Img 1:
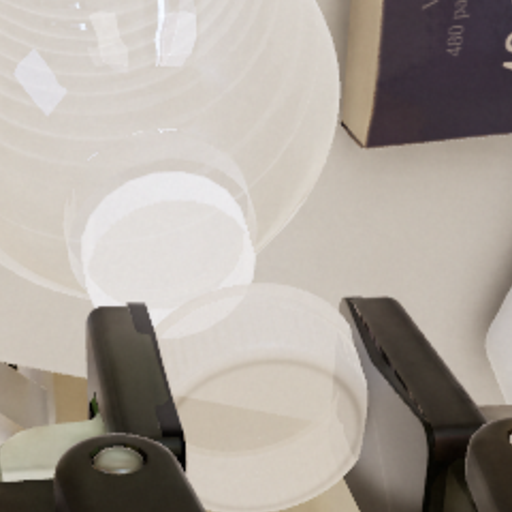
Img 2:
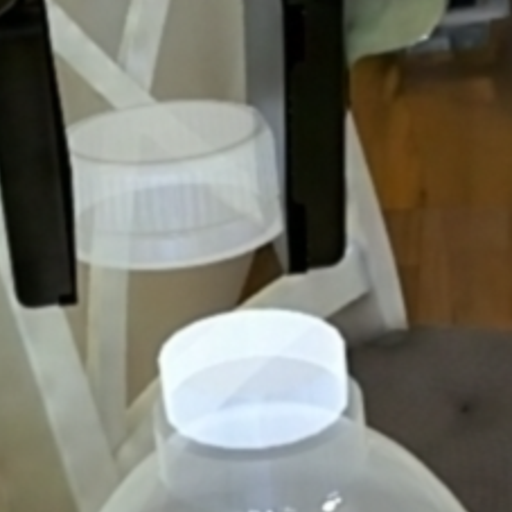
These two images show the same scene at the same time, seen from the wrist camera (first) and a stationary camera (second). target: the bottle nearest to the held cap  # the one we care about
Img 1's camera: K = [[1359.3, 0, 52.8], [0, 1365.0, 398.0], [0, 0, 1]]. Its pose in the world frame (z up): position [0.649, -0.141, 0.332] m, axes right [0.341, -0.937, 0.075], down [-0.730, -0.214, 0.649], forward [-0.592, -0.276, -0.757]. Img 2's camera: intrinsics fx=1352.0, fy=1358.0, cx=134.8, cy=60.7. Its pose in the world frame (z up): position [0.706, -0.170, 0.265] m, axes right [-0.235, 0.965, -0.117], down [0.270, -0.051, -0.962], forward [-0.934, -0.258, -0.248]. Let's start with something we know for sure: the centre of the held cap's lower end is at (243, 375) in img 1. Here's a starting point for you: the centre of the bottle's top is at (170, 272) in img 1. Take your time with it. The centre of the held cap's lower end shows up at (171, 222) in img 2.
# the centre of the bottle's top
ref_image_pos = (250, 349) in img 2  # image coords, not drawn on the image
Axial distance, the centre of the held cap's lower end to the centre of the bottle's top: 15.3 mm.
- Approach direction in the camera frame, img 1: [-0.08, -0.65, 0.76]
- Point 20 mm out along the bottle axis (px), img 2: (233, 189)
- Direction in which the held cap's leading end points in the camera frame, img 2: [0.10, 0.96, 0.24]
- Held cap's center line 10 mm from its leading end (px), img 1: (258, 430)
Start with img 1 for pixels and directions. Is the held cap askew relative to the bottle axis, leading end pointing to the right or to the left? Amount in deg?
Right, 1°
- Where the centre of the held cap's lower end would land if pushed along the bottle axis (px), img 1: (222, 300)
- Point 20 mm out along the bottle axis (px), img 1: (194, 372)
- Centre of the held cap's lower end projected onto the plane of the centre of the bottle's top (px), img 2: (185, 341)
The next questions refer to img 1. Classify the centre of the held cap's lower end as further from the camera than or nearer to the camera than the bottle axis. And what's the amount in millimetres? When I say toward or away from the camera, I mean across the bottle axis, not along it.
Further, 6 mm
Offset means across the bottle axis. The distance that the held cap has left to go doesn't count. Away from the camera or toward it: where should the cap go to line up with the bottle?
Toward it
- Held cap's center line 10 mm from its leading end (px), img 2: (163, 142)
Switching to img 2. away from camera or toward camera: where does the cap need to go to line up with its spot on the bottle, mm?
toward camera, 4 mm
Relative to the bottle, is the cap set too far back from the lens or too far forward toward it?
Too far back from the lens, 4 mm.
